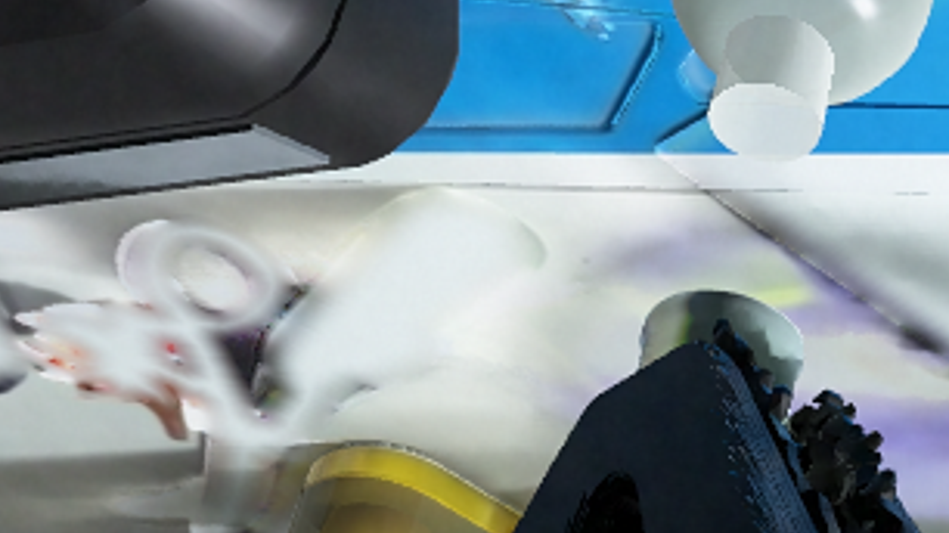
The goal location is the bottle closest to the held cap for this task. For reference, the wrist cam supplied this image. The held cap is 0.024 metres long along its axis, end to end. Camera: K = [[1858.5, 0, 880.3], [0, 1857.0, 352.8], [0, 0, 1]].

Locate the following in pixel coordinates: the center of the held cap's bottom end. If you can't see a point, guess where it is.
(723, 340)
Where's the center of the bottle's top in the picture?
(764, 123)
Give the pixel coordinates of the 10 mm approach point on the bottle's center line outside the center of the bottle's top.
(747, 202)
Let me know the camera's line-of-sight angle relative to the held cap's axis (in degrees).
54
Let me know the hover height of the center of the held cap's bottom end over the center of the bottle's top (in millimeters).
21.9
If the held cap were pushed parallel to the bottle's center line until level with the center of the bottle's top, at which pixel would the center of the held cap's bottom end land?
(761, 161)
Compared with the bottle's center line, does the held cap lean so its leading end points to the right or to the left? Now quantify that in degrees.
0°
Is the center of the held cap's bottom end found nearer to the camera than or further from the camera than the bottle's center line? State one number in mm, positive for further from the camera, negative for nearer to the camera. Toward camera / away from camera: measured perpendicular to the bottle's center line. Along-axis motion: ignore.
+5.4
